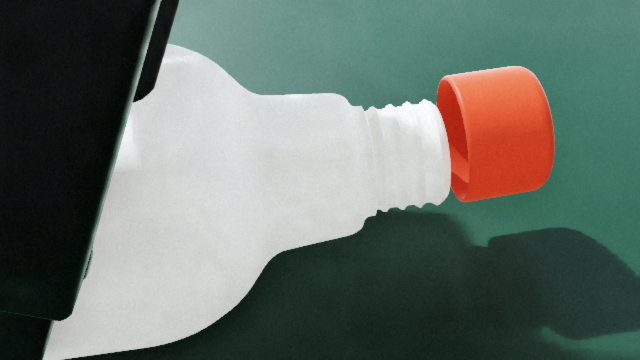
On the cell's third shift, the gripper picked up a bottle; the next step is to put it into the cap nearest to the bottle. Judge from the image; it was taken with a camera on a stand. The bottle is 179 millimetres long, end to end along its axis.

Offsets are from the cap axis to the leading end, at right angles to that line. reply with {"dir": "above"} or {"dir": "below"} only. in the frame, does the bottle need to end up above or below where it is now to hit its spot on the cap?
{"dir": "above"}
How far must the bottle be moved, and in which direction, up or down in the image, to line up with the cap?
2.2 mm up
